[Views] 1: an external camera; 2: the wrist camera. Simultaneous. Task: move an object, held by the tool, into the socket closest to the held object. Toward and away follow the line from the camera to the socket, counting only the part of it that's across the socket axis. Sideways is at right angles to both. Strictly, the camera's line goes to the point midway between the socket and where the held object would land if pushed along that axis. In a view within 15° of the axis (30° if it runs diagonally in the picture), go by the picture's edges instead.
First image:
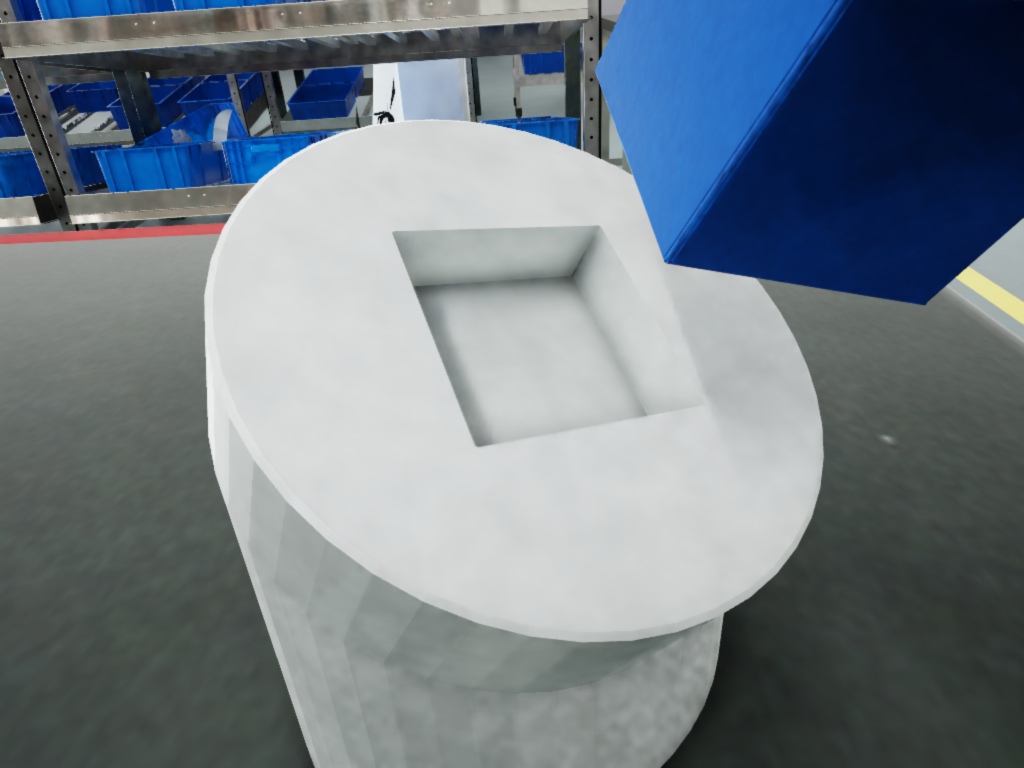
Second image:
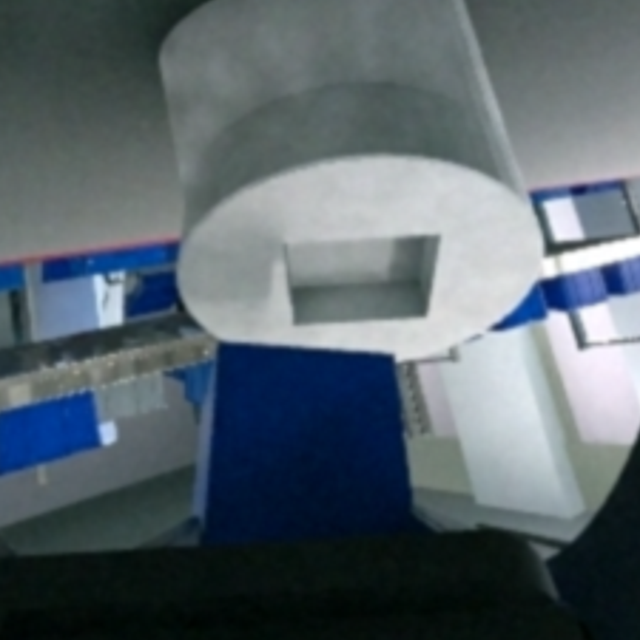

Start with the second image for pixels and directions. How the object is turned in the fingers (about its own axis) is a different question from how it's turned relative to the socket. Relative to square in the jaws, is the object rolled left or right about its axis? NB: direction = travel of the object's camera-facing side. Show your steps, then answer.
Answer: Across its leading end, its midline runs from (208, 381) to (371, 391)
Square in the fingers, that would run from (208, 389) to (374, 383)
So it's rolled about 12° right
Answer: Right

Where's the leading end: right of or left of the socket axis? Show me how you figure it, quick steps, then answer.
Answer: Leading end at (292, 386), socket at (361, 283)
Gap along the axis ≈ 32.9 mm
Pushed straight in, it lands at (289, 282)
Its miss has a component of 70.9 px left
Scale that way ≈ 3.27 px/mm
Offset = 70.9 / 3.27 = 21.7 mm
Answer: Left

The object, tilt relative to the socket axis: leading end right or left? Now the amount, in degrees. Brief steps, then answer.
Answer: Leading end at (292, 386)
30 mm back along its center line: (293, 509)
If it were straight, that would be at (294, 508)
The difference has a component of 1.5 px left
At about 4.26 px/mm, that's 1.5 / 4.26 = 0.4 mm
Its back end leans asin(0.4 / 30) = 1° that way, so its leading end points right
Answer: 1 degree right

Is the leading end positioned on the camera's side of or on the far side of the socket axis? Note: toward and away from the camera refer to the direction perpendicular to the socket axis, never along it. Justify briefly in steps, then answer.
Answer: The second image: leading end at (292, 386), socket at (361, 283)
The first image: leading end at (751, 182), socket at (548, 318)
Let g be the gap along the axis, d the offset away from the second image's camera, and s the offset to the right in the second image
s ≈ -21.7 mm
In the second image it looks 25.0 mm out along the axis: 0.83 g + 0.55 d + 0.04 s = 25.0
In the first image it looks 17.4 mm across the axis (right is positive): -0.71 d - 0.7 s = 17.4
Solving: g = 33.2 mm, d = -3.1 mm
Answer: Camera's side

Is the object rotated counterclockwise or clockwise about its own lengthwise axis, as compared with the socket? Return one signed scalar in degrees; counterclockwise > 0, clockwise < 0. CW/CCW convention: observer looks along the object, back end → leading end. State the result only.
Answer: -14

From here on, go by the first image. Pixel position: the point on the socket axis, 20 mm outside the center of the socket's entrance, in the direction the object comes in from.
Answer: (593, 235)

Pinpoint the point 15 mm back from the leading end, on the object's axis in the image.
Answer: (814, 95)

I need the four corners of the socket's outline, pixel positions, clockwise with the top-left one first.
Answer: (391, 231), (600, 225), (705, 405), (475, 447)

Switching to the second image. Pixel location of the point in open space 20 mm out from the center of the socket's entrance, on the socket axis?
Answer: (367, 342)

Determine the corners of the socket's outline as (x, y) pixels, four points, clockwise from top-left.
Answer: (283, 243), (441, 234), (427, 317), (292, 325)

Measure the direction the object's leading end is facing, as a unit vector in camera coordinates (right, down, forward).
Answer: [-0.04, -0.71, 0.70]

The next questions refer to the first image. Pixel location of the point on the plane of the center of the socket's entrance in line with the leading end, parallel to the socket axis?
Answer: (652, 319)
